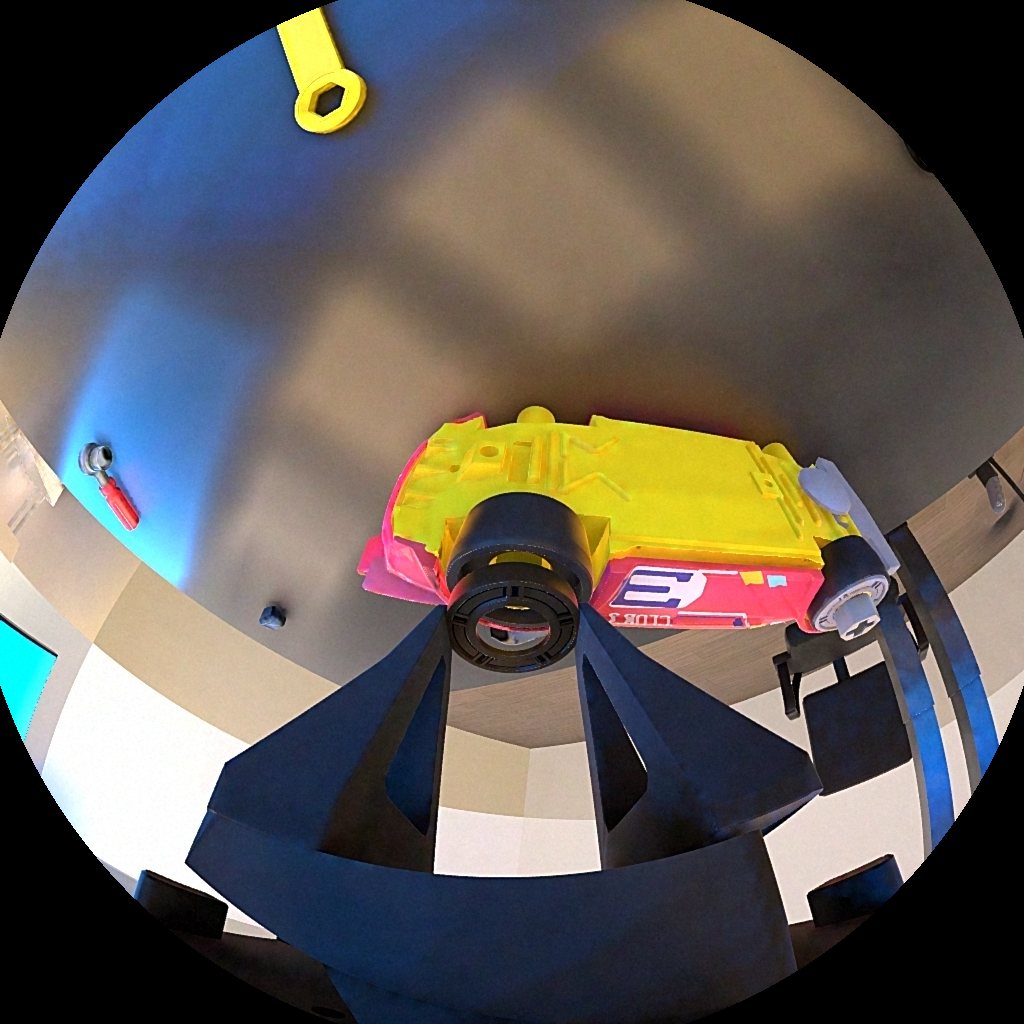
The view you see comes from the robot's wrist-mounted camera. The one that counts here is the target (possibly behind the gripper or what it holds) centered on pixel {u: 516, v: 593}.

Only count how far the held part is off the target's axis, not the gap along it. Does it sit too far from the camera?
No.

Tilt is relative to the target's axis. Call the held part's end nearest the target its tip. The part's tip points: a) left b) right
a

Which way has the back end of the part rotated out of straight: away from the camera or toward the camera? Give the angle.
Toward the camera, 15°
